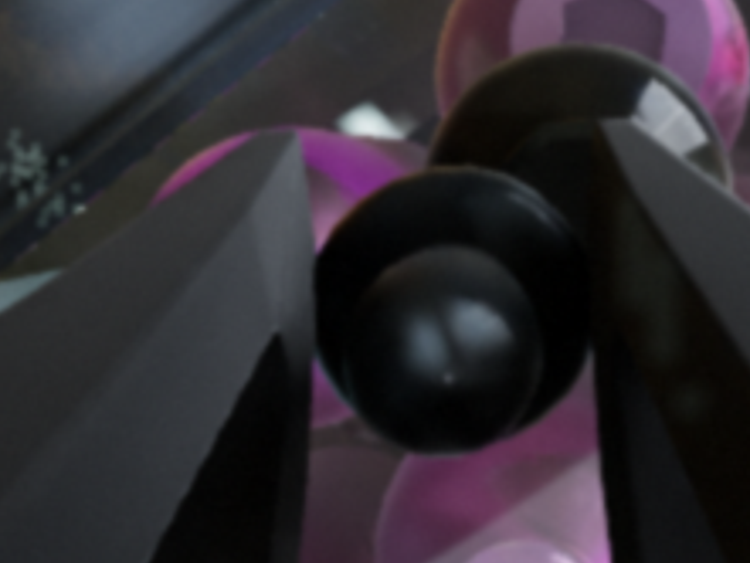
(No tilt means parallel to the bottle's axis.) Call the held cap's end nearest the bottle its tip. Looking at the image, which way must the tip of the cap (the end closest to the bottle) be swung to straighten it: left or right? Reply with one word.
right
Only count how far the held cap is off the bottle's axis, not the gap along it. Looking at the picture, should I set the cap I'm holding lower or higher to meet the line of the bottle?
higher
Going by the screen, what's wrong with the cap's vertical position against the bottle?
It's low
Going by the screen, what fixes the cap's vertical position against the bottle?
Bring it higher
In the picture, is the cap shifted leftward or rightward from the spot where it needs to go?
It's shifted leftward.
